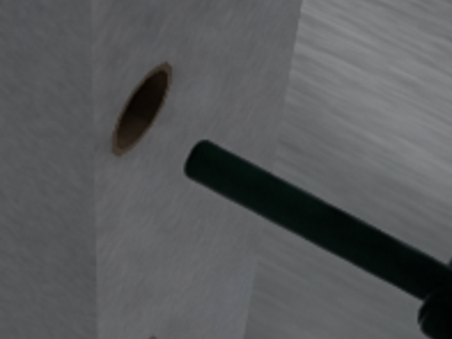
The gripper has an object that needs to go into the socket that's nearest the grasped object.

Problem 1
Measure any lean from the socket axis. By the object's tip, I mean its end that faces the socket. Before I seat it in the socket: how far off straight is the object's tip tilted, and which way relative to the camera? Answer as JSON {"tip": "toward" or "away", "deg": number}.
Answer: {"tip": "toward", "deg": 4}
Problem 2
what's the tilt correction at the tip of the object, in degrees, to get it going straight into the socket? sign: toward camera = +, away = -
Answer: -4°
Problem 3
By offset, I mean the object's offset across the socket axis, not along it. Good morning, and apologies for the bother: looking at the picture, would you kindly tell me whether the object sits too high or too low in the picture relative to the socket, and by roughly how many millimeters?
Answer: Too low, by 2 mm
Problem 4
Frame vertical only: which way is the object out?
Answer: Toward the bottom
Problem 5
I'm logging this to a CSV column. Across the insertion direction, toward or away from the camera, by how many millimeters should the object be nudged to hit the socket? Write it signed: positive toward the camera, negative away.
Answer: 3
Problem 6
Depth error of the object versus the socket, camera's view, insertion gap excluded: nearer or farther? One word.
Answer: farther
